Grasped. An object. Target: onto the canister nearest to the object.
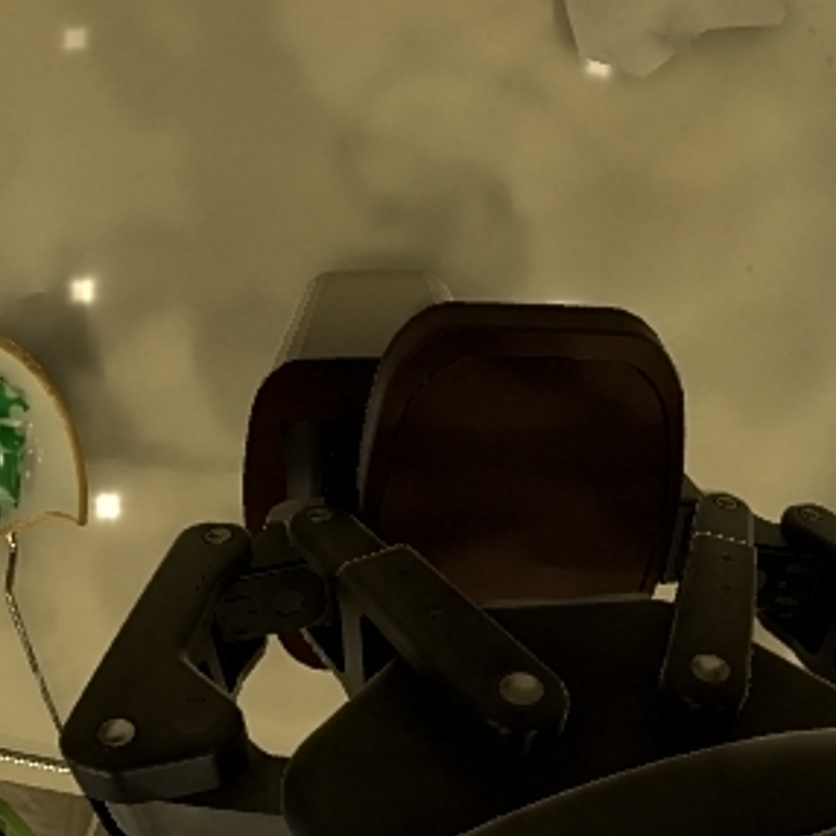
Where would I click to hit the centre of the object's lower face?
[514, 518]
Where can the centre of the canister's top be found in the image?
[378, 539]
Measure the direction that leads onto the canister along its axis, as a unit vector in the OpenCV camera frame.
[0.00, -0.49, 0.87]
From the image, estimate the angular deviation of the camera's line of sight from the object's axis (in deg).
34.8°
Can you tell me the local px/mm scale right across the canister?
4.1
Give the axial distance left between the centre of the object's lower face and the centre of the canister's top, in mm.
8.9 mm
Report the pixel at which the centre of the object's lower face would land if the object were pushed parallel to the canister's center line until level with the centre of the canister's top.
[507, 497]
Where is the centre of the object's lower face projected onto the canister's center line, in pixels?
[378, 561]
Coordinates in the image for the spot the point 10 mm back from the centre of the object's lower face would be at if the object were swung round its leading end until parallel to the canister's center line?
[523, 543]
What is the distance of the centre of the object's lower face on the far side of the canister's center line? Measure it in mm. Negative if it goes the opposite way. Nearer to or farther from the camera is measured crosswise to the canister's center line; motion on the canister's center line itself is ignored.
-5.6
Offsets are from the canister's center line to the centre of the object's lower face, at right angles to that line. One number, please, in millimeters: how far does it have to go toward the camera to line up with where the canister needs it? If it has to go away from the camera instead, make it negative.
-5.6 mm
